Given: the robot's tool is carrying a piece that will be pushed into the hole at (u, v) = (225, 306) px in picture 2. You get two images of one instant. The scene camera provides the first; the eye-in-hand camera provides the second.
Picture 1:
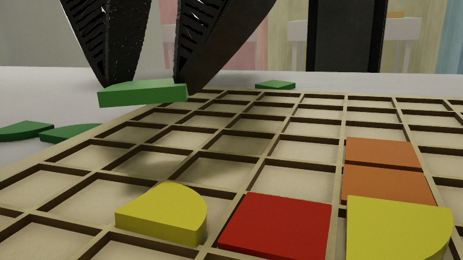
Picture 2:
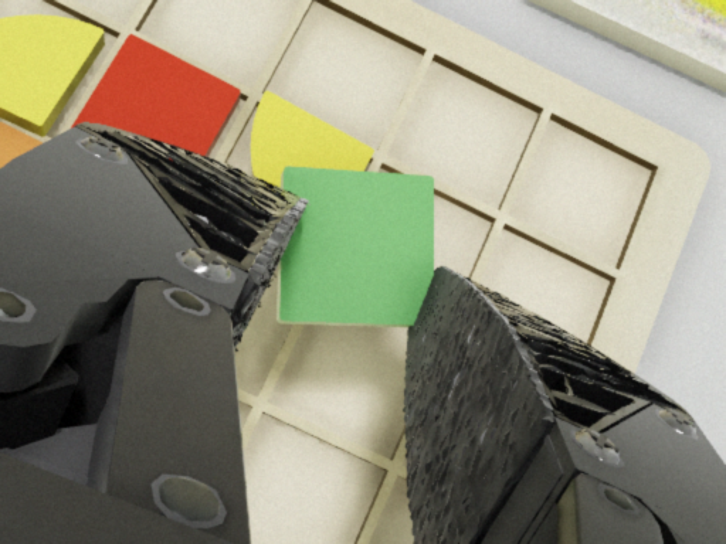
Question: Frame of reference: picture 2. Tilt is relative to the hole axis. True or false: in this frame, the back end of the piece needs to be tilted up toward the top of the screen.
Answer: True
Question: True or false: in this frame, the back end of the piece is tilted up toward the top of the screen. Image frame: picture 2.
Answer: False
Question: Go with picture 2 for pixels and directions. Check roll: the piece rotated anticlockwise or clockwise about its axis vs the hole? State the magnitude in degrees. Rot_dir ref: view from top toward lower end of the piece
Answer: anticlockwise, 24°
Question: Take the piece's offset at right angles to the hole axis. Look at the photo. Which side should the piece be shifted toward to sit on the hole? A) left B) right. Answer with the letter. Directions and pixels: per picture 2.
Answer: A
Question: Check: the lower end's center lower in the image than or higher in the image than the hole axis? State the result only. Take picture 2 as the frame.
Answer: higher
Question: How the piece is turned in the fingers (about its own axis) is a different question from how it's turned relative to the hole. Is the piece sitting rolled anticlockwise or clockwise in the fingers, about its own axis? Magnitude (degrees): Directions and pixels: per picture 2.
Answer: anticlockwise, 23°
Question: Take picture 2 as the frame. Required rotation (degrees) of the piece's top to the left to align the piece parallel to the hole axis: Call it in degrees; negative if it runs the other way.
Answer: 1
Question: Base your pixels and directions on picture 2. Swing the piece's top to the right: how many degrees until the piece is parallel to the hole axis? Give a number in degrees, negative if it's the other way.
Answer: -1
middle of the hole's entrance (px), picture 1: (216, 167)
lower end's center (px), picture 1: (150, 97)
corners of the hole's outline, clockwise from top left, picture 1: (166, 179), (198, 150), (260, 157), (239, 190)
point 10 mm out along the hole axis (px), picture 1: (215, 144)
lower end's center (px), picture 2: (353, 251)
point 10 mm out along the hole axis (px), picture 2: (226, 296)
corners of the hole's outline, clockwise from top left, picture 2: (193, 216), (316, 276), (257, 398), (128, 337)
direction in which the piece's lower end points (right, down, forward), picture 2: [-0.20, 0.15, 0.97]
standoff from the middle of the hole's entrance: 30.6 mm
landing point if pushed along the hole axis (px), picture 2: (329, 286)
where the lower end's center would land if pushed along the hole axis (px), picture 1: (159, 177)
